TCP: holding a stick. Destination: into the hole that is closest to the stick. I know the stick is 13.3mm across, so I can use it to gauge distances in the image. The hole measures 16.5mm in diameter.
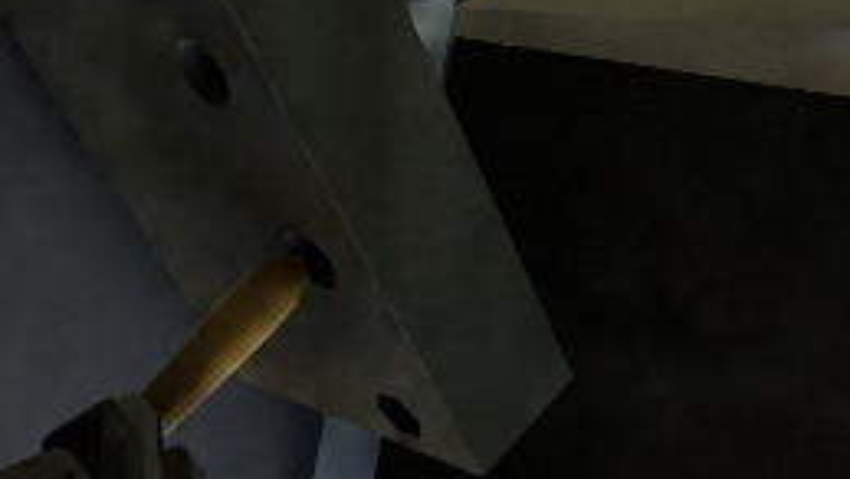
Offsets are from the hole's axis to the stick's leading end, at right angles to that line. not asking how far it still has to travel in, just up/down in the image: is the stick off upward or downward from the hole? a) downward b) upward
b

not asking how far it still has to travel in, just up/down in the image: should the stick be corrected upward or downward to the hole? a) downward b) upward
a

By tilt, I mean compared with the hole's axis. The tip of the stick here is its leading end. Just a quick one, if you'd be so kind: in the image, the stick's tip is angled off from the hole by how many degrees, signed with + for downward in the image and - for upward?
-4°
